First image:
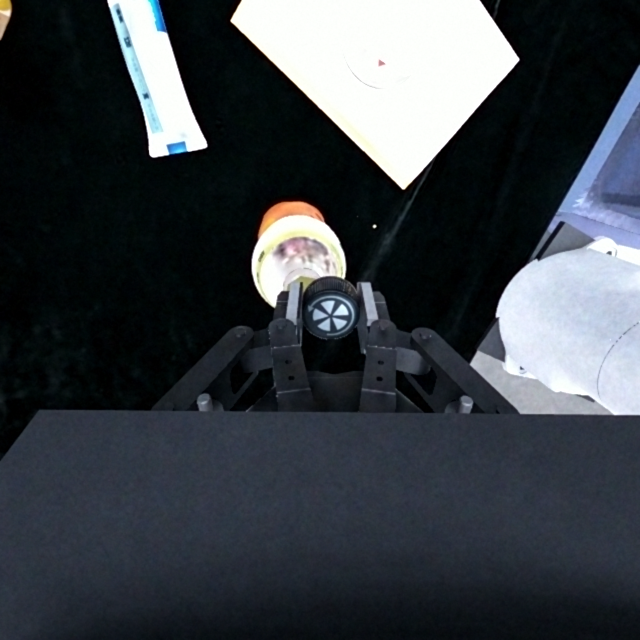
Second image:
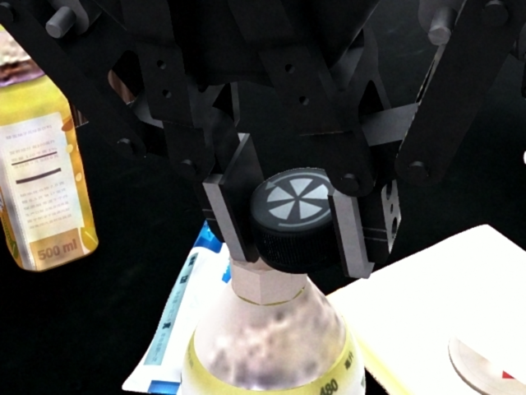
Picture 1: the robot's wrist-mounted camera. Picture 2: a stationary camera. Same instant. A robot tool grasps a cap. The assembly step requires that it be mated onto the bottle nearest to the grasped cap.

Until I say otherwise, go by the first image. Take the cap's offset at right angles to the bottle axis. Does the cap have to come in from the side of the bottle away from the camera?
Yes

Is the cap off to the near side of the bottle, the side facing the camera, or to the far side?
far

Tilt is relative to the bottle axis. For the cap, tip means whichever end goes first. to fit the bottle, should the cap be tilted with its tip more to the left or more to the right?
left

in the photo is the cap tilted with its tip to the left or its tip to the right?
right

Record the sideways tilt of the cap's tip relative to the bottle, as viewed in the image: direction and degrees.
Right, 8°

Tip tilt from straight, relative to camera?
8° toward the camera.

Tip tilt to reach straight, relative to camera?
8° away from the camera.

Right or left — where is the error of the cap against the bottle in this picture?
Right

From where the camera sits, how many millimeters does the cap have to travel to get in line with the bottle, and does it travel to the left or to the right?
13 mm, to the left
